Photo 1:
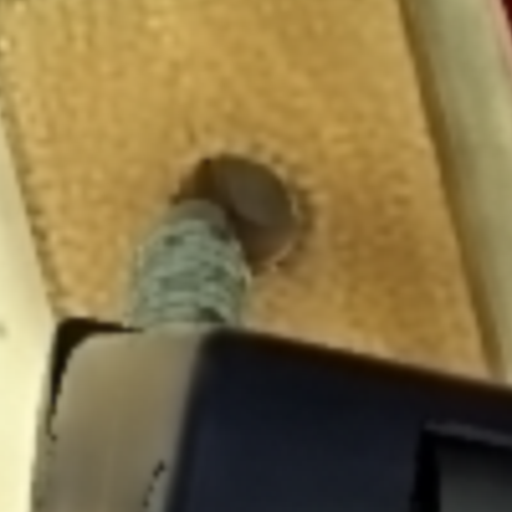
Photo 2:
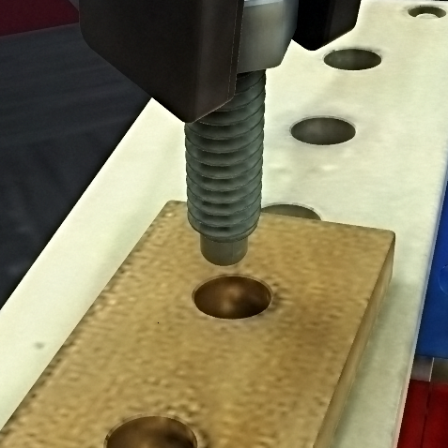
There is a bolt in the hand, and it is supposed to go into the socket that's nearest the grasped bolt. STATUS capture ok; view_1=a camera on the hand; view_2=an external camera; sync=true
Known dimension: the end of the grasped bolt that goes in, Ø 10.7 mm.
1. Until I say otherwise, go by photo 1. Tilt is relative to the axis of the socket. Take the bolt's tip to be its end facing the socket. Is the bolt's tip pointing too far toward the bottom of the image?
No

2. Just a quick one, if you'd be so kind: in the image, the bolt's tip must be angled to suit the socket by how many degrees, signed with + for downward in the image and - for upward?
+13°

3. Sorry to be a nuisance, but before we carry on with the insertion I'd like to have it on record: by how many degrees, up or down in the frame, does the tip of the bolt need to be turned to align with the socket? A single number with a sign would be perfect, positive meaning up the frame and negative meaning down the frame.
-13°

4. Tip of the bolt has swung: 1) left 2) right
1

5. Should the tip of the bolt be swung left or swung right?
It should be swung right.

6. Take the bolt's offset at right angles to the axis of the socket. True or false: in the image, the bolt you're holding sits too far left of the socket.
True

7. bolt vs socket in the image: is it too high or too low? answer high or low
high

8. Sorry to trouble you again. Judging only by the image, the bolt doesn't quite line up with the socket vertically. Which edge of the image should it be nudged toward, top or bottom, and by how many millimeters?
Bottom, 0.8 mm

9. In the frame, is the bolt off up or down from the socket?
up
